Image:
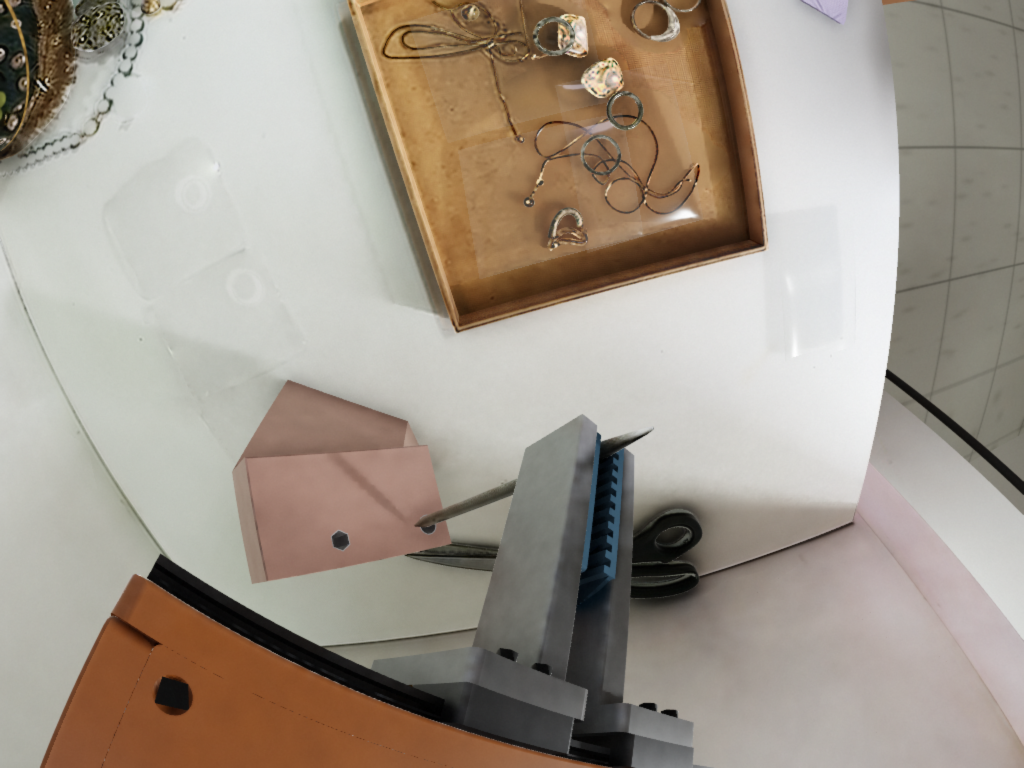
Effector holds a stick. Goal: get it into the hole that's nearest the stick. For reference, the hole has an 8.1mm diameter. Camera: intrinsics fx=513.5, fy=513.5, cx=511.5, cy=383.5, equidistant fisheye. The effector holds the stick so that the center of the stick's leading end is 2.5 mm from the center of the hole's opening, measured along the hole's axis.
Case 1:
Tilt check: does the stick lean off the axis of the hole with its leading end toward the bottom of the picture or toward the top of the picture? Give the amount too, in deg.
Down, 2°

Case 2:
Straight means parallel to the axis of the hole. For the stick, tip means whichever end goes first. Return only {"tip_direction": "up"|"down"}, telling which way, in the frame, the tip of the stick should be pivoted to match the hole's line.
{"tip_direction": "up"}

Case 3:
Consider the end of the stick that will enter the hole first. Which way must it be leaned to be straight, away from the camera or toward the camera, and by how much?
Toward the camera, 3°

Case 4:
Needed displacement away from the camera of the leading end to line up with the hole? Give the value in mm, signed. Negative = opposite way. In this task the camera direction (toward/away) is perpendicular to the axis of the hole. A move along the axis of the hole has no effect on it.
8.0

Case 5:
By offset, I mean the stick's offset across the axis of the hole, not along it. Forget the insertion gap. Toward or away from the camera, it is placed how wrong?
Too much toward the camera
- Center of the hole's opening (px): (427, 524)
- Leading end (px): (415, 525)
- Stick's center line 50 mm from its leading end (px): (483, 499)
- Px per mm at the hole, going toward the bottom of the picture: 2.3
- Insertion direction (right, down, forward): [-0.66, 0.37, 0.66]
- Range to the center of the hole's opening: 22.6 cm
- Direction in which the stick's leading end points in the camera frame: [-0.61, 0.40, 0.68]
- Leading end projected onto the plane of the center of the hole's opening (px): (412, 526)
